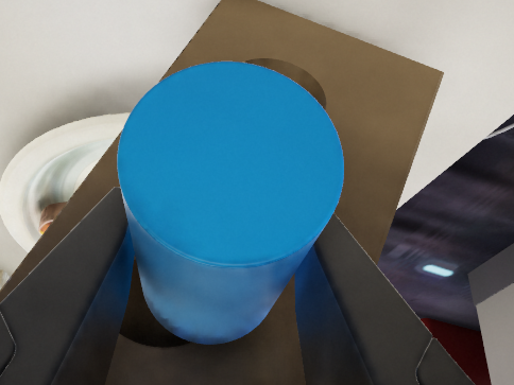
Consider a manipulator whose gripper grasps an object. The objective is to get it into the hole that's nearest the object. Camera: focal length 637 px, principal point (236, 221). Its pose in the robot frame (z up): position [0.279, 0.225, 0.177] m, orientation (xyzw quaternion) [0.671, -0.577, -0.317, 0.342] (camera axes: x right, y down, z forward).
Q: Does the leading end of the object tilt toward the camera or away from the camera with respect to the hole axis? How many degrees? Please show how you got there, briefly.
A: Leading end at (210, 276)
50 mm back along its center line: (226, 186)
If it were straight, that would be at (242, 115)
The difference has a component of 64.5 px toward the camera
At about 5.16 px/mm, that's 64.5 / 5.16 = 12.5 mm
Its rear end leans asin(12.5 / 50) = 14° that way, so its leading end points away from the camera
=> Away, 14°
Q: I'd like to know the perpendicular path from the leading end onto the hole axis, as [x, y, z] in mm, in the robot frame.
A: [0.0, 9.7, -0.4]
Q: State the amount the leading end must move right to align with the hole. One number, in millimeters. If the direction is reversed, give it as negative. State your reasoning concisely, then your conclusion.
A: Leading end at (210, 276), hole at (164, 283)
Gap along the axis ≈ 5.5 mm
Pushed straight in, it lands at (207, 288)
Its miss has a component of 43.8 px right
Scale that way ≈ 4.51 px/mm
Offset = 43.8 / 4.51 = 9.7 mm
=> -9.7
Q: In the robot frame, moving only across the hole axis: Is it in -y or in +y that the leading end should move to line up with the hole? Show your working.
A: Move right ≈ -9.7 mm, along [0.00, -1.00, 0.05]
Move away from the camera ≈ 0.0 mm, along [0.00, -0.05, -1.00]
y: -9.7 × -1.0 + 0.0 × -0.05 = 9.7 mm
=> +y
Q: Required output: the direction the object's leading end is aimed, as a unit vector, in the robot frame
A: [-0.97, -0.04, -0.25]
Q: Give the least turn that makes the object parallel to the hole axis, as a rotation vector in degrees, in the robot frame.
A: [0, 14, -2]
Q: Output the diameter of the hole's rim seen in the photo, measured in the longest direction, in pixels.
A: 138 px
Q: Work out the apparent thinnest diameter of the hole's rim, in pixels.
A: 121 px
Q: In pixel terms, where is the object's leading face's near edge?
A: (201, 344)
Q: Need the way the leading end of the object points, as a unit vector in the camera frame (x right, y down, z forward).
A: [-0.09, 0.34, 0.94]
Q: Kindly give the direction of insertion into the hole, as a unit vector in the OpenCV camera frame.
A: [-0.13, 0.56, 0.82]
